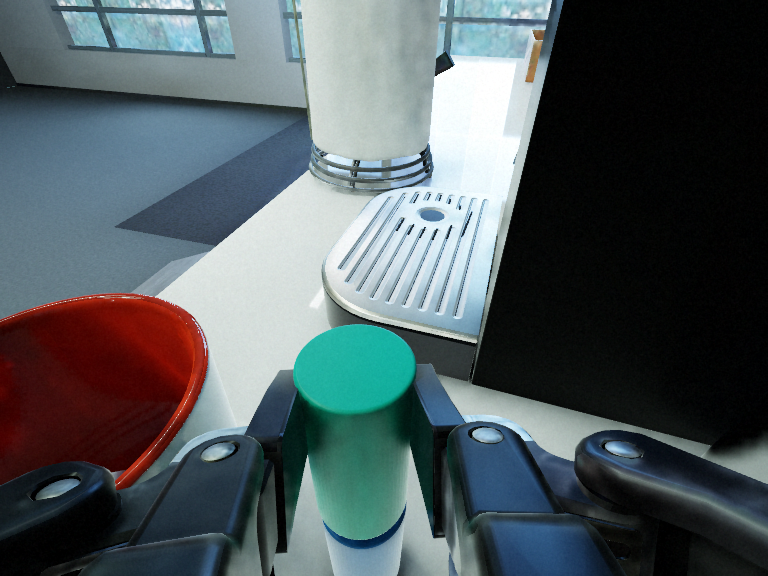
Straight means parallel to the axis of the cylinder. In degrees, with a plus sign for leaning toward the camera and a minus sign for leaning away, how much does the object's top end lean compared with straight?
-4°
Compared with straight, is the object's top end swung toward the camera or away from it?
The top end is swung away from the camera.
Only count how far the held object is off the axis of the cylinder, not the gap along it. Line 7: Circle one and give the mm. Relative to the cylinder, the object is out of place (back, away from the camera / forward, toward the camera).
Forward, toward the camera, 0.8 mm
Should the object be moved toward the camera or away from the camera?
away from the camera
